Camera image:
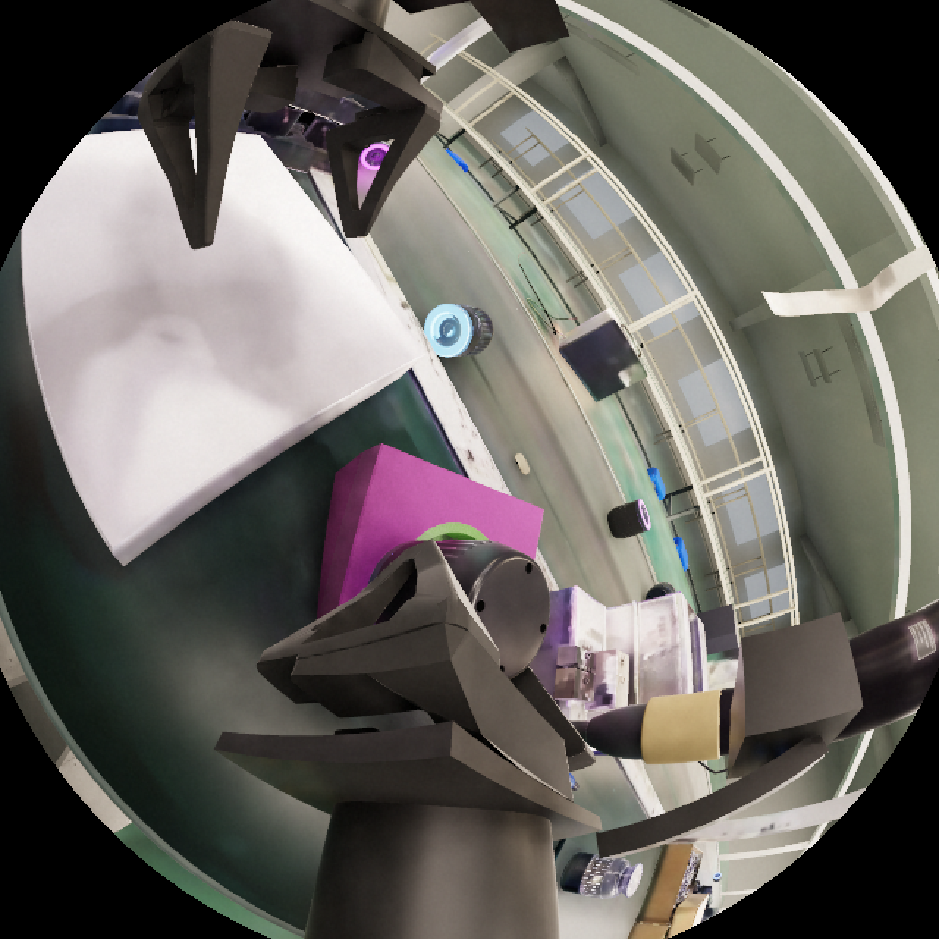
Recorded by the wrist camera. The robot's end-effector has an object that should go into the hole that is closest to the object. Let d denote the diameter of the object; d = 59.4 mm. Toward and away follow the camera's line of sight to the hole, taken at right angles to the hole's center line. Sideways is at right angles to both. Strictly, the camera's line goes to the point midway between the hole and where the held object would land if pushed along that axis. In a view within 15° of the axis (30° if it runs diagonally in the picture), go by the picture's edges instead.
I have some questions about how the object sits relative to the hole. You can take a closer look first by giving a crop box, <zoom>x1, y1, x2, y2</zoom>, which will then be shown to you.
<zoom>180, 430, 520, 770</zoom>
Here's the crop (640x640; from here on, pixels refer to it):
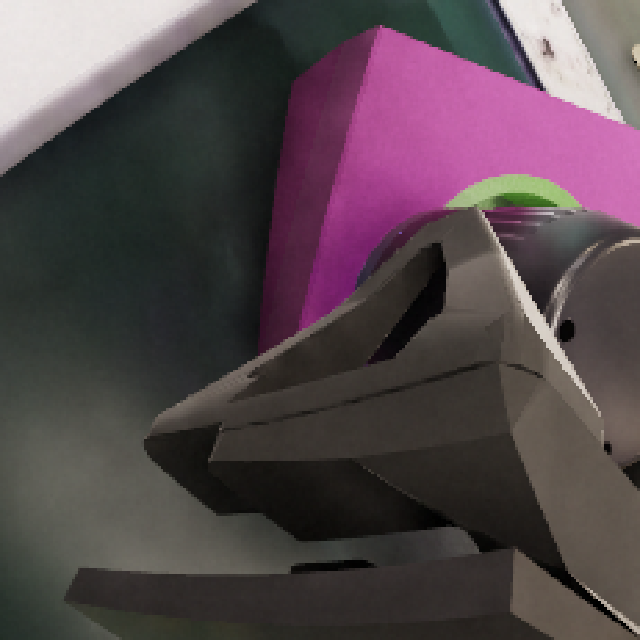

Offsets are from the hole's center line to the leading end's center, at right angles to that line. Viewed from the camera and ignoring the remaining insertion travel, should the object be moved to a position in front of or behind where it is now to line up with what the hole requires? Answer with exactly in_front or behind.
behind

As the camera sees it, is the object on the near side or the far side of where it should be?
the near side

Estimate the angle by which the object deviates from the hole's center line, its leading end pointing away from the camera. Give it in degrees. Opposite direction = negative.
-7

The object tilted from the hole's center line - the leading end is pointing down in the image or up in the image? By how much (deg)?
down, 5 deg

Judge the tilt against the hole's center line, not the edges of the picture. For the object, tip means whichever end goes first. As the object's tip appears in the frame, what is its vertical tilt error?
Tip tilted down

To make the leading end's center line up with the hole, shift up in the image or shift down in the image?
up

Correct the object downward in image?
No
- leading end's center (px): [442, 313]
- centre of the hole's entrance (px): [515, 290]
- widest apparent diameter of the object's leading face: 208 px
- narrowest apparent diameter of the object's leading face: 172 px
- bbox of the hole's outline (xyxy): [424, 192, 592, 384]
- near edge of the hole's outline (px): [432, 257]
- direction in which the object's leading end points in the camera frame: [-0.70, 0.13, 0.71]
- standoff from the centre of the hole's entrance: 9 mm
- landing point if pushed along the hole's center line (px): [427, 306]
